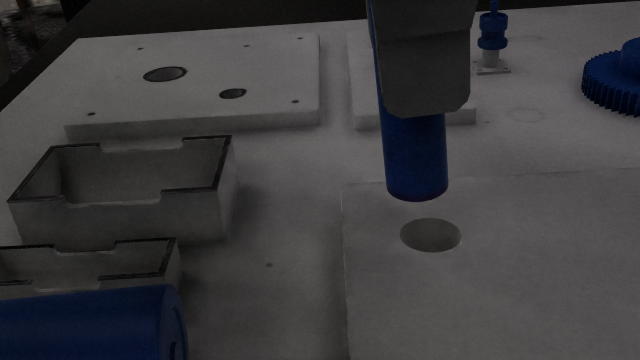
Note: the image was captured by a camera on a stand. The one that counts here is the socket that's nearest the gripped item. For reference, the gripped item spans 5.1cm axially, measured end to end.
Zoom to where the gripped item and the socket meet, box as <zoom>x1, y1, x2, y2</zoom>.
<zoom>260, 80, 510, 330</zoom>
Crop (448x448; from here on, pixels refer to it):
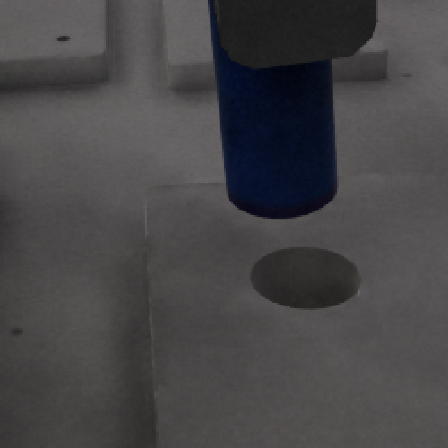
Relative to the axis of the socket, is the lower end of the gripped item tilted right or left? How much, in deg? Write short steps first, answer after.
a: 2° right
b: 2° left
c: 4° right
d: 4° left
Lower end at (282, 191)
10 mm back along its center line: (277, 130)
If it were straight, that would be at (282, 129)
The difference has a component of 4.8 px left
At about 7.19 px/mm, that's 4.8 / 7.19 = 0.7 mm
Its upper end leans asin(0.7 / 10) = 4° that way, so its lower end points right
Final answer: c
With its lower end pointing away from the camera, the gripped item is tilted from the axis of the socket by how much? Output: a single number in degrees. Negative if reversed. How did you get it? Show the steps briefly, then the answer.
Lower end at (282, 191)
10 mm back along its center line: (277, 130)
If it were straight, that would be at (282, 129)
The difference has a component of 0.6 px towards the camera
At about 3.31 px/mm, that's 0.6 / 3.31 = 0.2 mm
Its upper end leans asin(0.2 / 10) = 1° that way, so its lower end points away from the camera
Final answer: 1
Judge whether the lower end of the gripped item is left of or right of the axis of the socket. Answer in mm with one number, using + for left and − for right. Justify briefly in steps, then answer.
Lower end at (282, 191), socket at (305, 276)
Gap along the axis ≈ 18.8 mm
Pushed straight in, it lands at (281, 296)
Its miss has a component of 23.9 px left
Scale that way ≈ 6.55 px/mm
Offset = 23.9 / 6.55 = 3.6 mm
Final answer: 3.6
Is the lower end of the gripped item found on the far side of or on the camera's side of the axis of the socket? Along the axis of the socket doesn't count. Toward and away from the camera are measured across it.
camera's side
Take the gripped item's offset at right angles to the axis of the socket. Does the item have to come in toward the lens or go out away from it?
out
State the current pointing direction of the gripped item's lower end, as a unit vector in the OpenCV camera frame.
[0.14, 0.86, 0.50]
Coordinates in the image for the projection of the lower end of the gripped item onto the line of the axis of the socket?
(307, 172)
